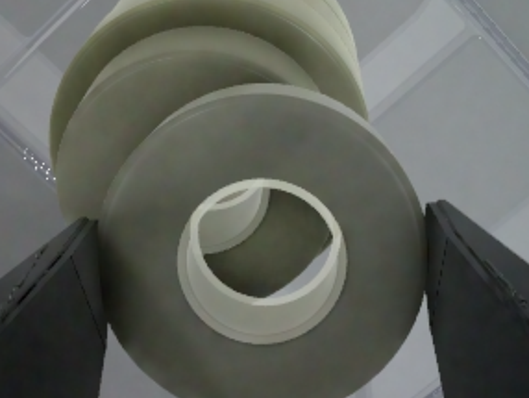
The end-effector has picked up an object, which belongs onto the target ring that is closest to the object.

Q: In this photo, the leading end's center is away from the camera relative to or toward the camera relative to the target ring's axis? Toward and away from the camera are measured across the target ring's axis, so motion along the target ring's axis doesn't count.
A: away

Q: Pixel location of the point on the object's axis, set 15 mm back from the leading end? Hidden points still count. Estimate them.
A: (262, 256)

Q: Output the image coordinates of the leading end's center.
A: (265, 232)

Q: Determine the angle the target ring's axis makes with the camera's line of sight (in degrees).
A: 24°

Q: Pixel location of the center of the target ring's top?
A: (197, 190)

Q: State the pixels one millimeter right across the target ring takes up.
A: 6.1

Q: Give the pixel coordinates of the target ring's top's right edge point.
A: (338, 210)

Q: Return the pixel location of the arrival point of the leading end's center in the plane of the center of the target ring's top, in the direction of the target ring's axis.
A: (267, 204)

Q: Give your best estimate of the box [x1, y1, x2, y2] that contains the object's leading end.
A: [114, 82, 415, 376]

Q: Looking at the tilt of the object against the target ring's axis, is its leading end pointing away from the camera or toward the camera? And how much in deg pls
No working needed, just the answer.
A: away, 12°

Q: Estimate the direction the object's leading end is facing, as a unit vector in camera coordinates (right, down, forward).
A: [-0.03, -0.13, 0.99]
